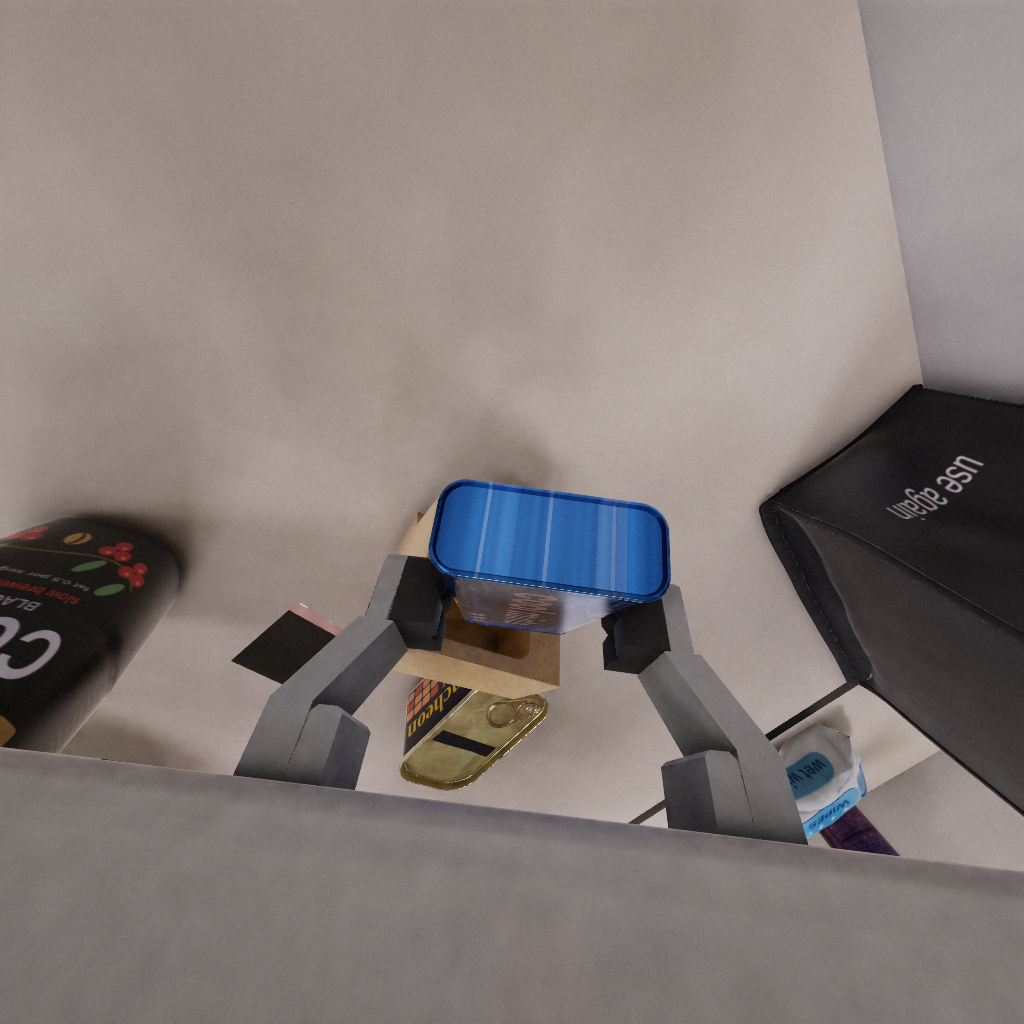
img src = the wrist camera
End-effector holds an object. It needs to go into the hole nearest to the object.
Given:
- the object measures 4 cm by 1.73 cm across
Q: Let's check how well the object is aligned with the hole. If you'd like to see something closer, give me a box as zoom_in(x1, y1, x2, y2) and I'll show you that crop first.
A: zoom_in(270, 400, 750, 880)
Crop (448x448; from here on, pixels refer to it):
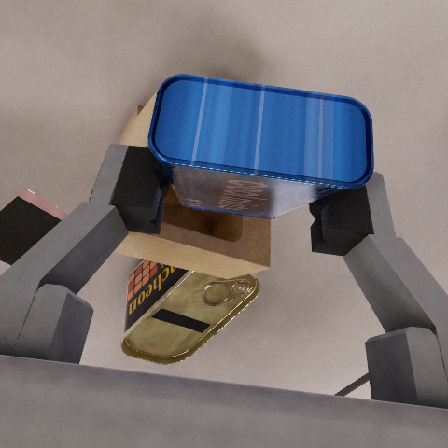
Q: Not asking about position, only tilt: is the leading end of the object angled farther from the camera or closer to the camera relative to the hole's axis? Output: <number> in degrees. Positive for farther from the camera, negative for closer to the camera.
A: 31
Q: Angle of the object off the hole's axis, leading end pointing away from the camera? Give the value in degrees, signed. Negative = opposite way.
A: 31
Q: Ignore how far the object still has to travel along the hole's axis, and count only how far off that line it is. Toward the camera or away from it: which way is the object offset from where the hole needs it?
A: Away
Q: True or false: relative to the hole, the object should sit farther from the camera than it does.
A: False
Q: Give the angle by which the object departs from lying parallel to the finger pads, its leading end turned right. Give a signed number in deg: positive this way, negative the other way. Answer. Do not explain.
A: -2
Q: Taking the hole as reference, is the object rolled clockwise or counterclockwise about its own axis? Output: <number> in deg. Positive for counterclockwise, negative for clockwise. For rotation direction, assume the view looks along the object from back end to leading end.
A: 3
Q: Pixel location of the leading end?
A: (230, 190)
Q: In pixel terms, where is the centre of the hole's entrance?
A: (202, 211)
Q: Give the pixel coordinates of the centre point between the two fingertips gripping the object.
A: (242, 163)
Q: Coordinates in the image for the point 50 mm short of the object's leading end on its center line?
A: (245, 162)
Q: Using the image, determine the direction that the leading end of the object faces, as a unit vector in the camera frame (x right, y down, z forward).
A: [-0.06, 0.37, 0.93]
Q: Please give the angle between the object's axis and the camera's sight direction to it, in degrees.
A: 9°
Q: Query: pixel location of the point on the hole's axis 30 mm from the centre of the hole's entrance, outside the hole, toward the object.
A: (242, 189)
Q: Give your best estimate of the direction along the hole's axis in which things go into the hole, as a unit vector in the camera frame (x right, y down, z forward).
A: [-0.53, 0.48, 0.70]
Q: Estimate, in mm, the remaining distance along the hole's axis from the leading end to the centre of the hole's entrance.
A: 22.1 mm
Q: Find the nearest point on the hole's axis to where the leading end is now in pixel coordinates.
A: (231, 195)
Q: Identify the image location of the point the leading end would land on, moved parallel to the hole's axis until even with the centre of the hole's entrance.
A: (202, 206)
